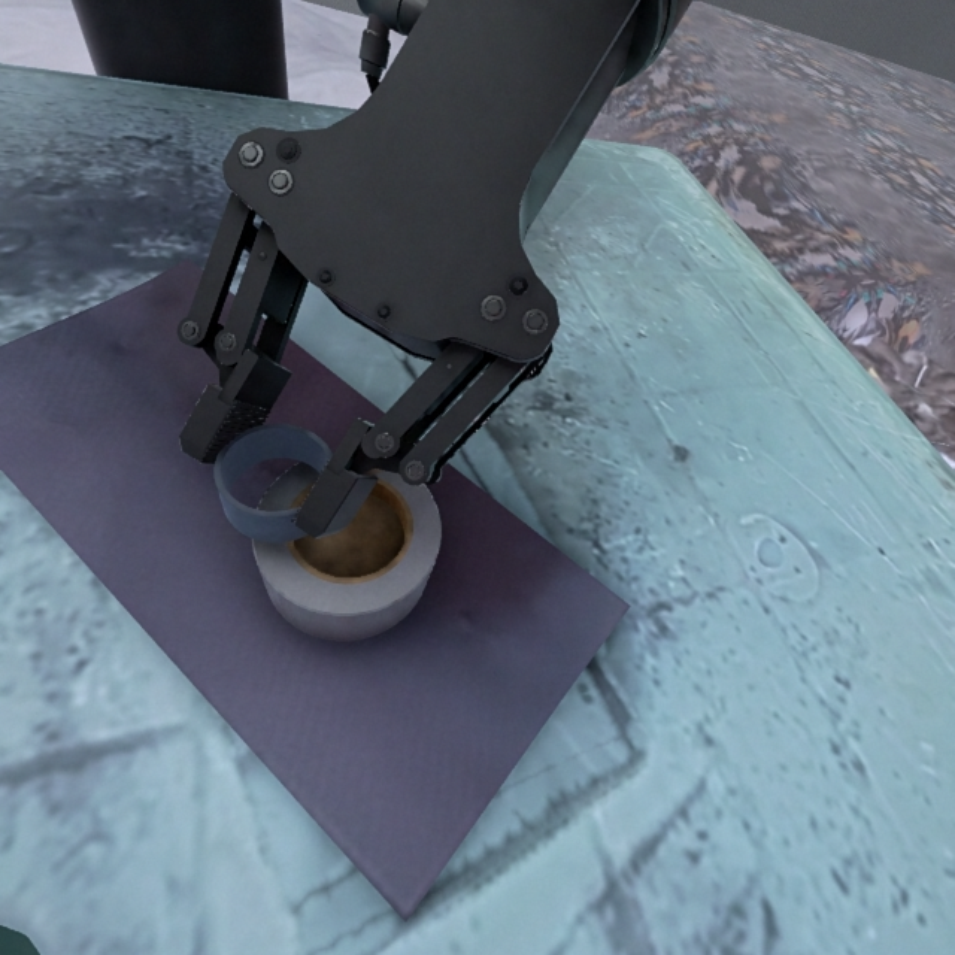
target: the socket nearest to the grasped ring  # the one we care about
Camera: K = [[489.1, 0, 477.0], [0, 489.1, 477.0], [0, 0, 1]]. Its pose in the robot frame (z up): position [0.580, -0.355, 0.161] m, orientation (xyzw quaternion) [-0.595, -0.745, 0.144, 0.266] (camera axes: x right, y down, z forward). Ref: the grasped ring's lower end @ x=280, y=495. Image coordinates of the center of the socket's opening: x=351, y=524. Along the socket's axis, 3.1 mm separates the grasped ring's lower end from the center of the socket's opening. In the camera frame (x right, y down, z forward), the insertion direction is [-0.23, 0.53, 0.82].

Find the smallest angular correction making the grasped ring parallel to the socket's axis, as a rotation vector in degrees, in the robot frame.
[2, 2, 0]

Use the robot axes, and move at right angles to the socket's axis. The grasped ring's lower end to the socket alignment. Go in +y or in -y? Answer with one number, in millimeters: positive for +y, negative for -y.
+21.0

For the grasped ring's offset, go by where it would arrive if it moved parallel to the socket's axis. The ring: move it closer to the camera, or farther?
Closer

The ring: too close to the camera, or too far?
Too far

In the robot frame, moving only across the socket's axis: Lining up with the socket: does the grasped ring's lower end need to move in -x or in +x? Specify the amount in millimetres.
+x, 2.0 mm

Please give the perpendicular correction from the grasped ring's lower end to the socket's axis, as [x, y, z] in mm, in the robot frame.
[2.0, 21.0, 0.0]

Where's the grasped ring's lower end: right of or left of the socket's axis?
left

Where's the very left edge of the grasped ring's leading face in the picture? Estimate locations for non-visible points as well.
x=222, y=499

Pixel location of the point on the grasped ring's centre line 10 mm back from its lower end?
x=278, y=476

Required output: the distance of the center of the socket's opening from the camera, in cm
14.8 cm

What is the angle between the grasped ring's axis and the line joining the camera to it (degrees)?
31°

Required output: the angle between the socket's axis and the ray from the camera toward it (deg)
27°

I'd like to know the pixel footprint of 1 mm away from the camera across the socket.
3.1

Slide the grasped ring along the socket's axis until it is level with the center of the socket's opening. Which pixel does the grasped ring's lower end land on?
x=281, y=500
